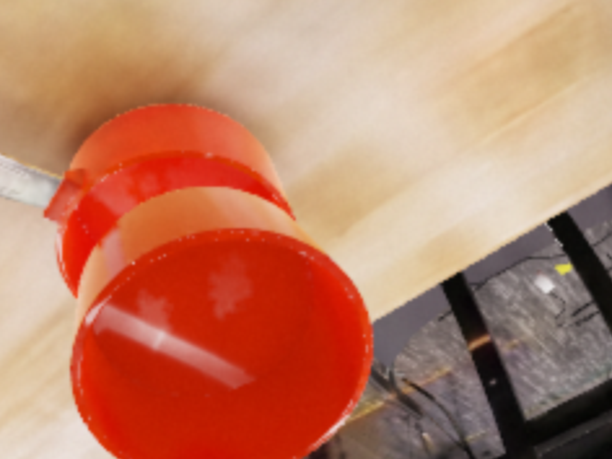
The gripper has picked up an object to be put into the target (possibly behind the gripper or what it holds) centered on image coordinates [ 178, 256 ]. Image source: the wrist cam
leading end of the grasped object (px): [202, 301]
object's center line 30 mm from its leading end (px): [226, 369]
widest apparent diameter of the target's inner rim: 230 px
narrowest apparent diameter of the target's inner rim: 176 px
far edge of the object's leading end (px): [212, 397]
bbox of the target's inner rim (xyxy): [62, 157, 291, 334]
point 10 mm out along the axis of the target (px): [180, 278]
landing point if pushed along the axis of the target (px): [191, 218]
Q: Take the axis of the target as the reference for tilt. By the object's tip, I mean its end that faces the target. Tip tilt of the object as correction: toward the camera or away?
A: As correction, the tip should be tilted 15° toward the camera.
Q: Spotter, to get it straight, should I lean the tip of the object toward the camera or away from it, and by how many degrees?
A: Toward the camera, 15°
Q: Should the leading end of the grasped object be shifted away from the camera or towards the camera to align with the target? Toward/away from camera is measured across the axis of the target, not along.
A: away
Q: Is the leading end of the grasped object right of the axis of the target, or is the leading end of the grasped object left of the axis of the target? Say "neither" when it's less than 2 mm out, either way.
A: right
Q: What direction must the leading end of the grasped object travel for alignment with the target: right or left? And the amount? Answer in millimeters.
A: left, 5.0 mm
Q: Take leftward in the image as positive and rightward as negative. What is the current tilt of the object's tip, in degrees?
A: 6°
